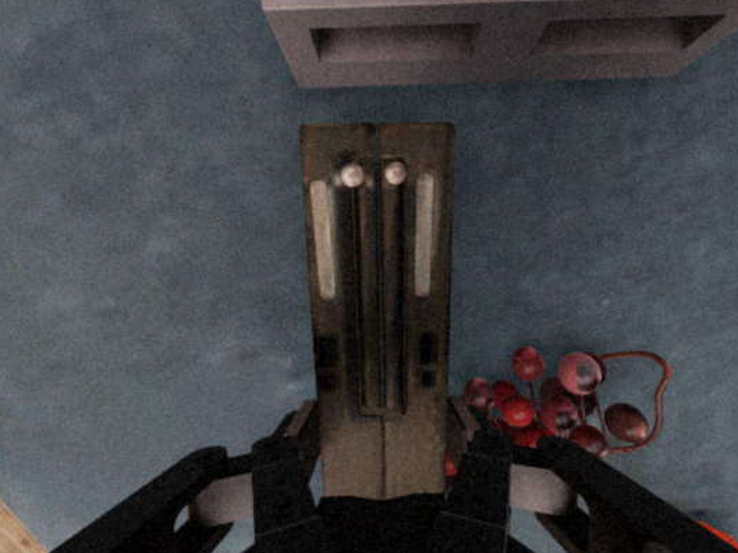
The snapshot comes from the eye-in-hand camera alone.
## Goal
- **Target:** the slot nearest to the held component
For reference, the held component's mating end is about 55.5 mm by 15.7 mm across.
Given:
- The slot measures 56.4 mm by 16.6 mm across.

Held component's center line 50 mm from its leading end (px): (380, 264)
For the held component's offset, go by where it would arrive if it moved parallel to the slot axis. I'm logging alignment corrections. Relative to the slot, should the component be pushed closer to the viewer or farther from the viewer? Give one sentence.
It should be pushed closer to the viewer.
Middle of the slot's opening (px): (395, 44)
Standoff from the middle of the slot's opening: 25.3 mm
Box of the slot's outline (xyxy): [308, 22, 483, 63]
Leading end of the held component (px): (377, 129)
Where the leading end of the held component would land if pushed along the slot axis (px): (375, 56)
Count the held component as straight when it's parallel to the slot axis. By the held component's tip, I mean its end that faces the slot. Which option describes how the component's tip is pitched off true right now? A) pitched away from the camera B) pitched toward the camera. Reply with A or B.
B
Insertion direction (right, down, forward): [-0.02, -0.99, -0.11]
